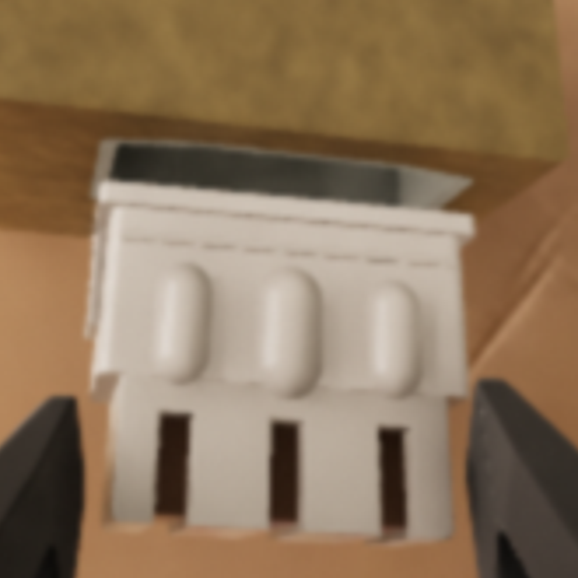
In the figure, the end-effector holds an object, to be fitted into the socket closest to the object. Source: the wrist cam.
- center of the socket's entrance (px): (272, 189)
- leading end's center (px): (273, 225)
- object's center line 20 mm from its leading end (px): (271, 395)
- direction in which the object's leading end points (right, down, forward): [0.04, -0.89, 0.45]
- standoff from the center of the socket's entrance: 9 mm
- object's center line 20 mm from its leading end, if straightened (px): (269, 396)
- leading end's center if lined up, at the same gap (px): (270, 252)
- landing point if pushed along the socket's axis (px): (275, 158)
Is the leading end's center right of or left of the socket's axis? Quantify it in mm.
0 mm
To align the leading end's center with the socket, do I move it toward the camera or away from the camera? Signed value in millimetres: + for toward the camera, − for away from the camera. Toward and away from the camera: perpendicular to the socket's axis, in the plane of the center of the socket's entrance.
-12
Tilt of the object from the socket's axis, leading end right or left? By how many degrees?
0.5° left
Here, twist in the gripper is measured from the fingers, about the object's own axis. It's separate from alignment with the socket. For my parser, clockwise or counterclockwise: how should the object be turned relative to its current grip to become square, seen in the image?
counterclockwise
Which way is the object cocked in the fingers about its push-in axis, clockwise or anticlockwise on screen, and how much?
clockwise, 11.6°
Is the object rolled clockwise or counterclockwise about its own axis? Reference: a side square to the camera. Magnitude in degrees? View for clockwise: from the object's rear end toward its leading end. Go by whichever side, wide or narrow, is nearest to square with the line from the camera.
11.4° clockwise
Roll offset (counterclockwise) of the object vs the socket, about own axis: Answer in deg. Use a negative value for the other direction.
1.2
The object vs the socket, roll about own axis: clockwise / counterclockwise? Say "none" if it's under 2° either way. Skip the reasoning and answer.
none
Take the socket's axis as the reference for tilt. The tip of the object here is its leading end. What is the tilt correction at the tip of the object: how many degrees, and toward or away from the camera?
1.6° toward the camera
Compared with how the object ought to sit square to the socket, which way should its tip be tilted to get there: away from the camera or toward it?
Toward it
